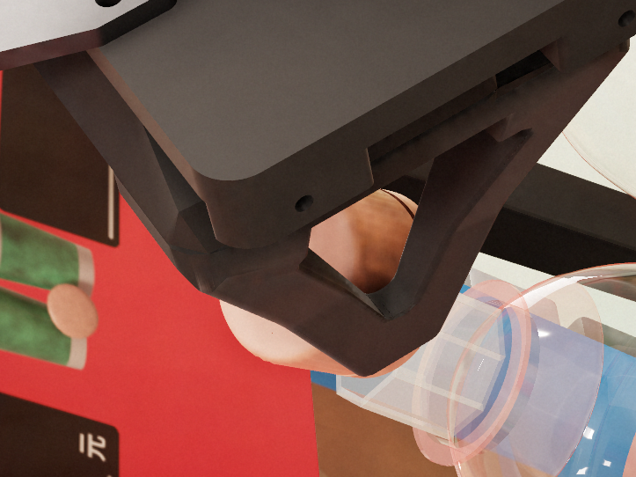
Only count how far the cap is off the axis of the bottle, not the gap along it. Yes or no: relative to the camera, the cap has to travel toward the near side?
No
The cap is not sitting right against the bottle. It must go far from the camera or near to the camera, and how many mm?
Far from the camera, by 7 mm.
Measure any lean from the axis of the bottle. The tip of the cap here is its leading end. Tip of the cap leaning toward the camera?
No
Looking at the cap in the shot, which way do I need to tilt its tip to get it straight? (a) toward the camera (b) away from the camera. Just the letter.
a
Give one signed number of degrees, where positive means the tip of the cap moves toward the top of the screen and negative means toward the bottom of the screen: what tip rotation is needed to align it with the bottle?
-7.3
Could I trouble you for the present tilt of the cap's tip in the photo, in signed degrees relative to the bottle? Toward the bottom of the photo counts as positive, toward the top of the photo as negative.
-7.3°
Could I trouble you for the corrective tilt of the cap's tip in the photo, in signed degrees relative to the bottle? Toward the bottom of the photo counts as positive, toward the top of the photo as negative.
+7.3°
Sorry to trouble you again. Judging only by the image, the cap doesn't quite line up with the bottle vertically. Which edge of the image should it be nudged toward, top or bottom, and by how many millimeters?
Bottom, 7 mm
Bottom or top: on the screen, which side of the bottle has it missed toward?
top
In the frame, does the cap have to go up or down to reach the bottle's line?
It has to go down in the frame.
